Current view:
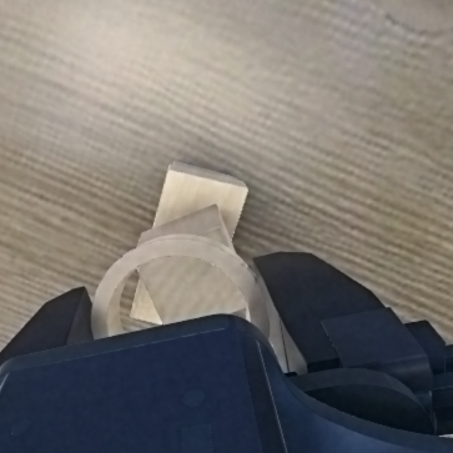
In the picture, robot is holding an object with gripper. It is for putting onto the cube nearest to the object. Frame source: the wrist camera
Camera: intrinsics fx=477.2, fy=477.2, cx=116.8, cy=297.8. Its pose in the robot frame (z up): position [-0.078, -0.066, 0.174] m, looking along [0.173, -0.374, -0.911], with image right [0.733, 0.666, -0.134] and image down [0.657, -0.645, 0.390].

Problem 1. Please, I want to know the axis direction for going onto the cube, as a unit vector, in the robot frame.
[0.00, 0.00, -1.00]

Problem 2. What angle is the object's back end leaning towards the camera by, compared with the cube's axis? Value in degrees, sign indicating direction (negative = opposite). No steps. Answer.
12

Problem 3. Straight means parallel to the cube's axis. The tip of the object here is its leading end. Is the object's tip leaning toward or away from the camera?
It's leaning away from the camera.

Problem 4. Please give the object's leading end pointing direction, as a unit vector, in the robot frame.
[0.19, -0.11, -0.98]

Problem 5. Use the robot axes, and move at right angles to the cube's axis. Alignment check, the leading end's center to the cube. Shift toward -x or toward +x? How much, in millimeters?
+x, 3.5 mm

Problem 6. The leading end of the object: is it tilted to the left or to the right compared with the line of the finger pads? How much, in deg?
0°

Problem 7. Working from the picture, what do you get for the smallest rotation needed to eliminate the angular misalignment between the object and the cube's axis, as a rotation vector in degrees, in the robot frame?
[6, 11, 0]

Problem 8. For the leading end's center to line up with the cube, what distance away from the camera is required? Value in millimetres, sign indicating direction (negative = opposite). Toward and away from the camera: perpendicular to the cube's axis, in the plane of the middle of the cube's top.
1.7

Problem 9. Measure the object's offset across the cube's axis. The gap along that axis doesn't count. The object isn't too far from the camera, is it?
No, it isn't.

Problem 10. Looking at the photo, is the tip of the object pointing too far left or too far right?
It's pointing too far right.

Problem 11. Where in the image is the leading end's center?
(181, 312)

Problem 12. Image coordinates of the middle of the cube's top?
(192, 282)

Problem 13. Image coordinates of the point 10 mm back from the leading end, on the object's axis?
(178, 320)

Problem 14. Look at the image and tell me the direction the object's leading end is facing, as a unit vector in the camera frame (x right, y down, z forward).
[0.20, -0.19, 0.96]

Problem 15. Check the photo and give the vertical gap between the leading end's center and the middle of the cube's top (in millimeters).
25.7 mm

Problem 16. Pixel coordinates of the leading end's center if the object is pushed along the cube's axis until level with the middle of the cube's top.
(182, 277)

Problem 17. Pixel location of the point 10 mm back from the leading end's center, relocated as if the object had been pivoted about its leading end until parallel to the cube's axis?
(180, 329)

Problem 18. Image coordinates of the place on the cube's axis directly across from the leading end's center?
(193, 318)
